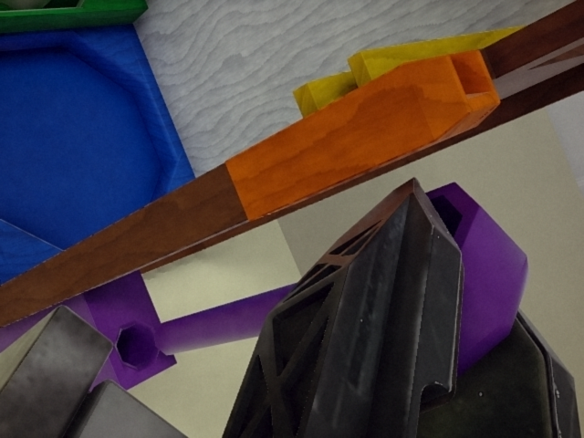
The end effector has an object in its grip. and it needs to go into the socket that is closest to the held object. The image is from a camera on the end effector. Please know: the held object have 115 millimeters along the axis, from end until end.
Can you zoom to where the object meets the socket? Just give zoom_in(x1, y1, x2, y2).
zoom_in(80, 230, 250, 400)
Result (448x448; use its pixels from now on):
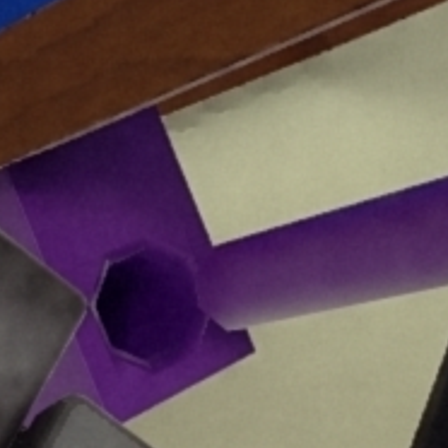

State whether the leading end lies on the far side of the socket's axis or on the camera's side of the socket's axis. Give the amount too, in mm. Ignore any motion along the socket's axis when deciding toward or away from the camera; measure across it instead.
far side, 5 mm

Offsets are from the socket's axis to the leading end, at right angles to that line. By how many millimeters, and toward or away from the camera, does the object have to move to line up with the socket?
5 mm toward the camera.

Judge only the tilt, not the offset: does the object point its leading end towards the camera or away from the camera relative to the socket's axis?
away

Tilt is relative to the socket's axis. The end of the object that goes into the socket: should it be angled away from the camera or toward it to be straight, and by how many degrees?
Toward the camera, 8°
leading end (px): (225, 288)
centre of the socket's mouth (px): (152, 303)
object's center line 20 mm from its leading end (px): (311, 266)
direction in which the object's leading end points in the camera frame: [-0.56, 0.24, 0.79]
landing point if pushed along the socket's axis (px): (189, 298)
